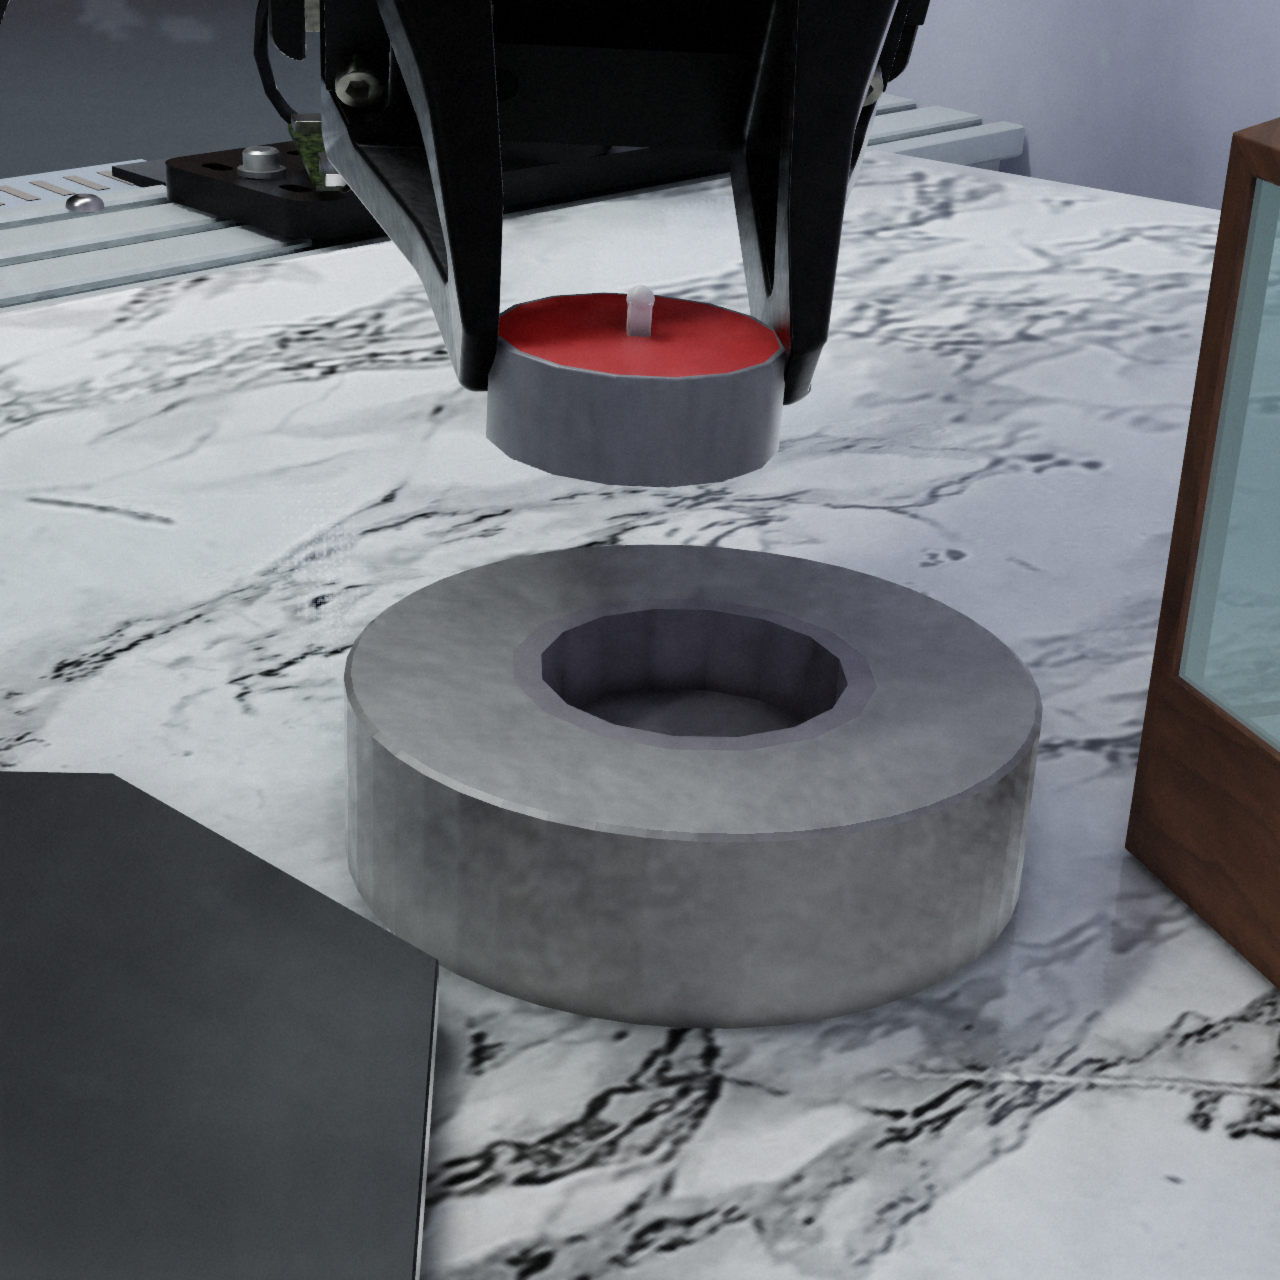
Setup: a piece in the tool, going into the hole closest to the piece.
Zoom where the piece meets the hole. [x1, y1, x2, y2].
[190, 140, 900, 850]
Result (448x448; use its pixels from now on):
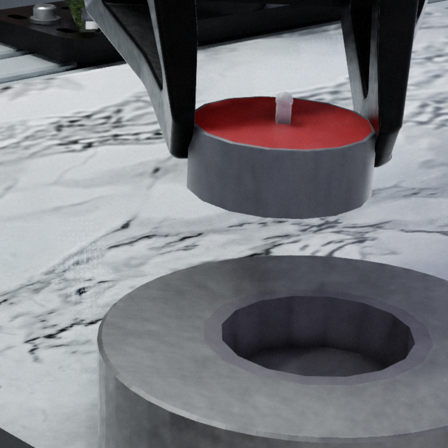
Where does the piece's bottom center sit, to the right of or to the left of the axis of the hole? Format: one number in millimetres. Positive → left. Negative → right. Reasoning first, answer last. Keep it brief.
Bottom at (278,187), hole at (317,333)
Gap along the axis ≈ 25.9 mm
Pushed straight in, it lands at (273,301)
Its miss has a component of 46.0 px left
Scale that way ≈ 4.76 px/mm
Offset = 46.0 / 4.76 = 9.7 mm
So: 9.7
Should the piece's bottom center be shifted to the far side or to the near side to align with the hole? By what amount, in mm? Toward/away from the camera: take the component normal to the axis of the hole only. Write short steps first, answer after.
Bottom at (278,187), hole at (317,333)
Gap along the axis ≈ 25.9 mm
Pushed straight in, it lands at (273,301)
Its miss has a component of 29.9 px to the far side
Scale that way ≈ 1.92 px/mm
Offset = 29.9 / 1.92 = 15.6 mm
So: 15.6 mm to the near side
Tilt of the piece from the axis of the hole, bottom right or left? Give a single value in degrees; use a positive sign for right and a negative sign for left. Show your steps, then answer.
Bottom at (278,187)
20 mm back along its center line: (284,93)
If it were straight, that would be at (282,92)
The difference has a component of 2.1 px right
At about 4.95 px/mm, that's 2.1 / 4.95 = 0.4 mm
Its back end leans asin(0.4 / 20) = 1° that way, so its bottom points left
So: -1
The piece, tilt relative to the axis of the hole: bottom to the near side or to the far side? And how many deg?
0°
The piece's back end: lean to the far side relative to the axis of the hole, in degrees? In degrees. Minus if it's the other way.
0
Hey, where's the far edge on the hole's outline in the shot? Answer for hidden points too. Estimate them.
(318,295)
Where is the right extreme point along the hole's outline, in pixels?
(415,338)
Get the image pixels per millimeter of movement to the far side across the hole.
2.0
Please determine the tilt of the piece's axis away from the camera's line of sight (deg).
71
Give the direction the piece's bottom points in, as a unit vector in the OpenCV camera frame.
[-0.07, 0.91, 0.41]
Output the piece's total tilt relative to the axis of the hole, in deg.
1
